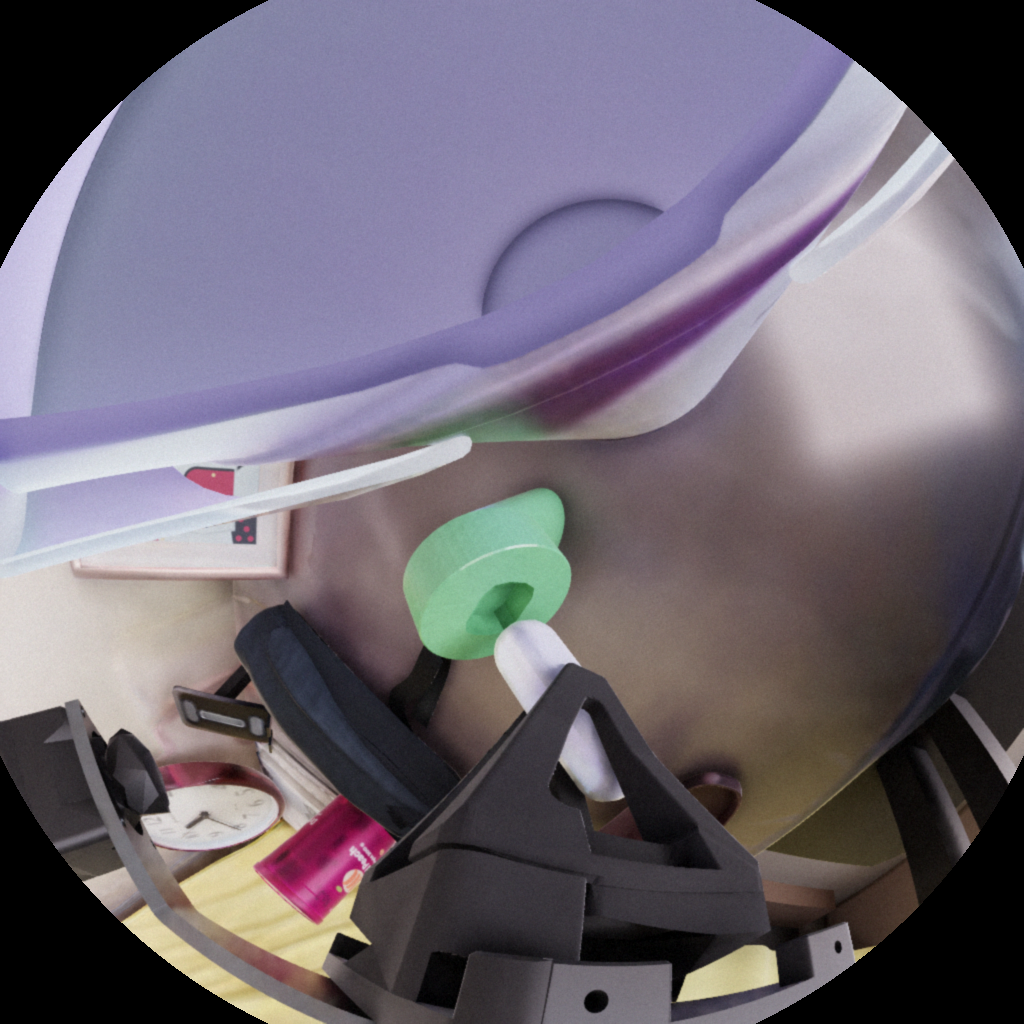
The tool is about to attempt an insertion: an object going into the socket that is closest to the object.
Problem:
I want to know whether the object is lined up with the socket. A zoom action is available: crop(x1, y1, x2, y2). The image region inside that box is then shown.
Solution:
crop(380, 560, 720, 900)
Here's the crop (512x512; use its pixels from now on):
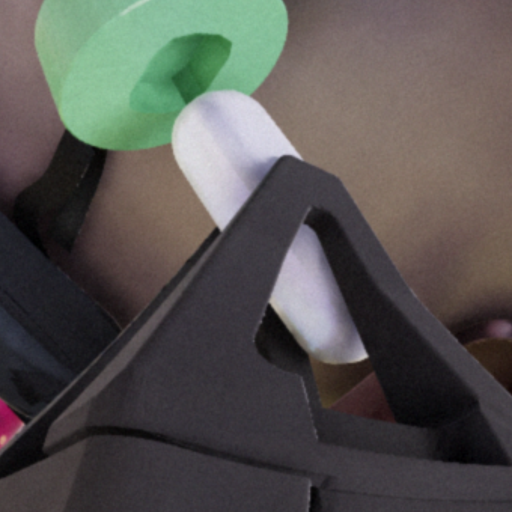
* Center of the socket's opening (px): (180, 75)
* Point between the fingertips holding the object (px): (276, 203)
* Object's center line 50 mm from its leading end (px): (321, 276)
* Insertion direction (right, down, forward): [-0.43, -0.57, 0.70]
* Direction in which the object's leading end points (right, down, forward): [-0.50, -0.58, 0.64]
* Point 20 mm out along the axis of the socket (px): (217, 139)
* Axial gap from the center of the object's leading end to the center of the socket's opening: 8 mm
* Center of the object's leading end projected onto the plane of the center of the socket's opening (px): (183, 79)
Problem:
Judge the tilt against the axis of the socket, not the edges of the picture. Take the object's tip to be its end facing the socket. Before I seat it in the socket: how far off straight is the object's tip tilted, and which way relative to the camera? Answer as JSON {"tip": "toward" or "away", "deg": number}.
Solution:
{"tip": "toward", "deg": 4}
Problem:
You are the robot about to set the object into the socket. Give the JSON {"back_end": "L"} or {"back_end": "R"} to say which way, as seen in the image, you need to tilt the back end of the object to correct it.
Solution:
{"back_end": "L"}
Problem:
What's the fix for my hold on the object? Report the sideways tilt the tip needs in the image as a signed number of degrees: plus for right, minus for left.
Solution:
4°
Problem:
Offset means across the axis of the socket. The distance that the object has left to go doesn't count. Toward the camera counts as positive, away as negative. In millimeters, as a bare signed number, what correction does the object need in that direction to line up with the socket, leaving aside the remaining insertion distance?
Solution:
2
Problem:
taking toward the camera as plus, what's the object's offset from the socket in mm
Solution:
-2 mm
